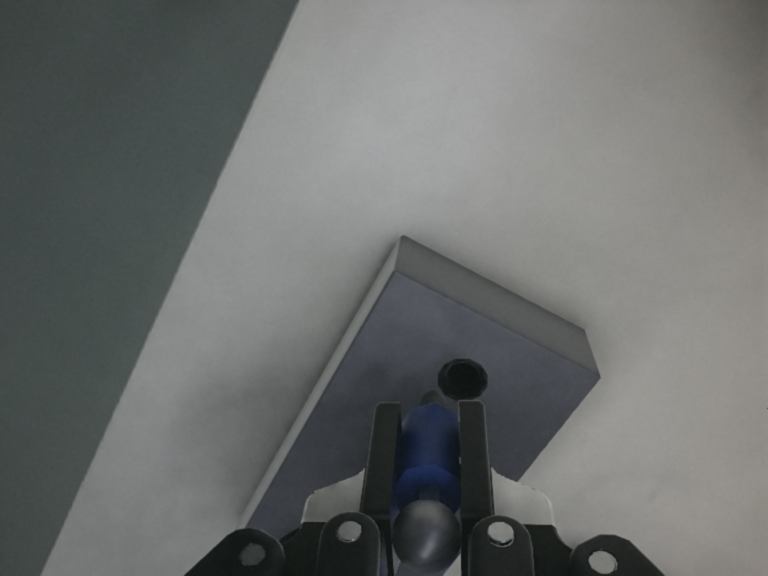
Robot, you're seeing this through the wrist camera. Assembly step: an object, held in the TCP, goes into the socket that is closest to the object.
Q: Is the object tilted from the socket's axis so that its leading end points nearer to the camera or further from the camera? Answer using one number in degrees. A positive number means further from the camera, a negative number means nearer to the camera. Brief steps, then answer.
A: If it were straight, the object would be seen about 34° from end-on
It's seen about 29° from end-on
Its rear end leans 34 - 29 = 5° nearer to the camera, so its leading end points further from the camera
Final answer: 5
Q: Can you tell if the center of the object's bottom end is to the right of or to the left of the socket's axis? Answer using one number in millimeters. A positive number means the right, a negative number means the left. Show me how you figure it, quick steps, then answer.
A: Leading end at (432, 397), socket at (462, 380)
Gap along the axis ≈ 7.6 mm
Pushed straight in, it lands at (433, 383)
Its miss has a component of 28.7 px to the left
Scale that way ≈ 3.31 px/mm
Offset = 28.7 / 3.31 = 8.7 mm
Final answer: -8.7
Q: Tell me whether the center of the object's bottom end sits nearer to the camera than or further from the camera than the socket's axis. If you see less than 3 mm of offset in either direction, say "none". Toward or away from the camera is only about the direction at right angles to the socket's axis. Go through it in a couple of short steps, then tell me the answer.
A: Leading end at (432, 397), socket at (462, 380)
Gap along the axis ≈ 7.6 mm
Pushed straight in, it lands at (433, 383)
Its miss has a component of 4.5 px further from the camera
Scale that way ≈ 2.8 px/mm
Offset = 4.5 / 2.8 = 1.6 mm
Final answer: none
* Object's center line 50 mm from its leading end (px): (428, 506)
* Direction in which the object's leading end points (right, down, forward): [0.09, -0.35, 0.93]
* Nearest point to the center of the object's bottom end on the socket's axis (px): (462, 394)
